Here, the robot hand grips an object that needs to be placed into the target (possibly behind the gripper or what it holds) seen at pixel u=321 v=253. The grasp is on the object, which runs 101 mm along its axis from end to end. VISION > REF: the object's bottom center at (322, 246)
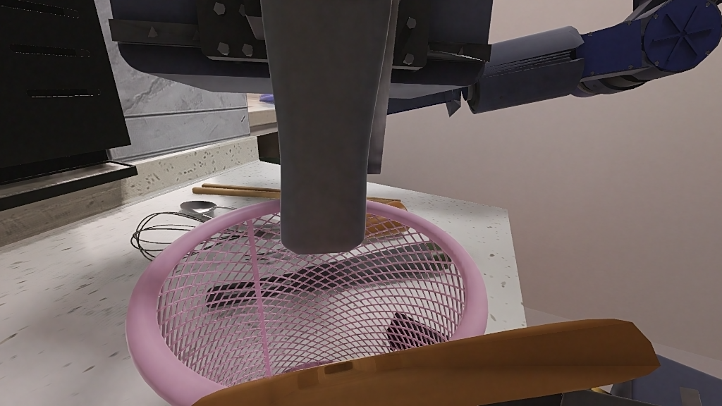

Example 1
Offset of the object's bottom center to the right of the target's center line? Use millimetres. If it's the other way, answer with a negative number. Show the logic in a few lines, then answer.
Bottom at (322, 246), target at (321, 253)
Gap along the axis ≈ 2.1 mm
Pushed straight in, it lands at (322, 252)
Its miss has a component of 1.4 px to the right
Scale that way ≈ 3.67 px/mm
Offset = 1.4 / 3.67 = 0.4 mm
So: 0.4
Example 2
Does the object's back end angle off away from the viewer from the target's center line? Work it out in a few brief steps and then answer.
Bottom at (322, 246)
50 mm back along its center line: (326, 36)
If it were straight, that would be at (323, 37)
The difference has a component of 1.6 px toward the viewer
At about 0.55 px/mm, that's 1.6 / 0.55 = 2.9 mm
Its back end leans asin(2.9 / 50) = 3° that way, so its bottom points away from the viewer
So: No
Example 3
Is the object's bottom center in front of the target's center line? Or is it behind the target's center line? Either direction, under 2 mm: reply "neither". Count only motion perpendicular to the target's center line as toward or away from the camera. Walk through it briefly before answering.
Bottom at (322, 246), target at (321, 253)
Gap along the axis ≈ 2.1 mm
Pushed straight in, it lands at (322, 252)
Its miss has a component of 1.0 px away from the viewer
Scale that way ≈ 2.02 px/mm
Offset = 1.0 / 2.02 = 0.5 mm
So: neither
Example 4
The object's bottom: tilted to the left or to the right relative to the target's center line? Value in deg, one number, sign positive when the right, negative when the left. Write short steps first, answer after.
Bottom at (322, 246)
50 mm back along its center line: (326, 36)
If it were straight, that would be at (323, 37)
The difference has a component of 3.2 px to the right
At about 5.02 px/mm, that's 3.2 / 5.02 = 0.6 mm
Its back end leans asin(0.6 / 50) = 1° that way, so its bottom points to the left
So: -1
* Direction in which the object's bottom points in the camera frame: [-0.07, 0.89, 0.45]
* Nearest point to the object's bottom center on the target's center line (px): (321, 247)
